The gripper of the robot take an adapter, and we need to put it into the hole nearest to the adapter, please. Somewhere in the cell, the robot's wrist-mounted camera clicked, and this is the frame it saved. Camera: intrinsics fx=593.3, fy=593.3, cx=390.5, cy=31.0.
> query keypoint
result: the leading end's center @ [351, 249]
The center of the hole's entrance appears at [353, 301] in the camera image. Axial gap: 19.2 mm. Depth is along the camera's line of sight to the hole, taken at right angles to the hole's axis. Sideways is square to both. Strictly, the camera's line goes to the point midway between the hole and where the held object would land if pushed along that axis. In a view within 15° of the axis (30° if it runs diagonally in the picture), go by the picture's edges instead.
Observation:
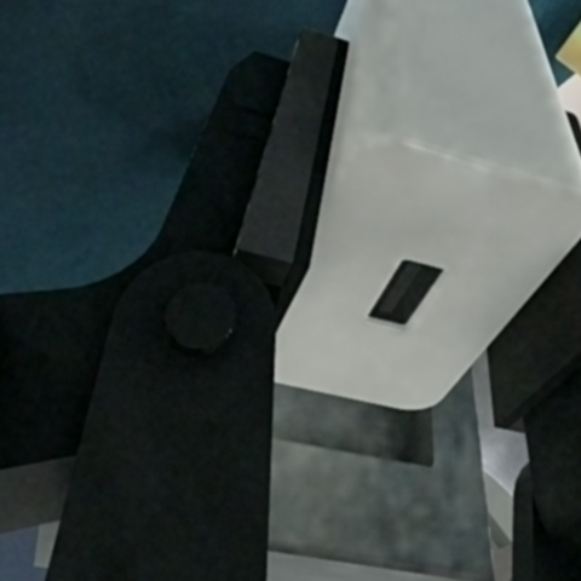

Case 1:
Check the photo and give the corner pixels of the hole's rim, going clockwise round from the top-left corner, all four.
[295, 182], [422, 215], [434, 467], [246, 433]

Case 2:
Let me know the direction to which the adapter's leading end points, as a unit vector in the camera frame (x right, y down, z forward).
[-0.35, 0.78, 0.52]

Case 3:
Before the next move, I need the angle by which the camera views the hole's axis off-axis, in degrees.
37°

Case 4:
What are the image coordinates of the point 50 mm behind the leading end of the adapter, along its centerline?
[470, 28]

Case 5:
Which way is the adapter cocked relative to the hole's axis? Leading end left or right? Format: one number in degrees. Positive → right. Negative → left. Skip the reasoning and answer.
-1

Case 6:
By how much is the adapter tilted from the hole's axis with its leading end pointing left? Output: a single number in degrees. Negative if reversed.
1

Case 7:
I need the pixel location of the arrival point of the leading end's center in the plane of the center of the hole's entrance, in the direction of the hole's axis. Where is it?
[320, 310]

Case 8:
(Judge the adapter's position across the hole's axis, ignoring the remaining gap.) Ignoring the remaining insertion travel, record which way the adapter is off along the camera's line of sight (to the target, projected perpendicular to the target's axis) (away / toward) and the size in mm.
Toward, 6 mm

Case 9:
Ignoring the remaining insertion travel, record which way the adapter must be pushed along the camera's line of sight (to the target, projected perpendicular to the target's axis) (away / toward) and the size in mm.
Away, 6 mm

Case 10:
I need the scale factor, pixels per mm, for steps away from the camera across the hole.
4.3

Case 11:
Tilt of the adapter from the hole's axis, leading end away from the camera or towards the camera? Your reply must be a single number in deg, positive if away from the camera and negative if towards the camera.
1

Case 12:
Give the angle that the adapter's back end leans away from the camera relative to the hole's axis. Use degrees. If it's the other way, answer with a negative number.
-1

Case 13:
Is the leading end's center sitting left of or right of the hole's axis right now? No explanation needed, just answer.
Left

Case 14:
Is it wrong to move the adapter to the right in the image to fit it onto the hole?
No

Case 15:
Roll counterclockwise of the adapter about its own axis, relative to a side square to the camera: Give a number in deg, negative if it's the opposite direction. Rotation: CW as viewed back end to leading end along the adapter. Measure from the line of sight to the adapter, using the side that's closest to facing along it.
19

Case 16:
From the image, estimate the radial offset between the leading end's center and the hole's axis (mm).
7 mm

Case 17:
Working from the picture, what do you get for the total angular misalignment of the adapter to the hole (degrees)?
2°
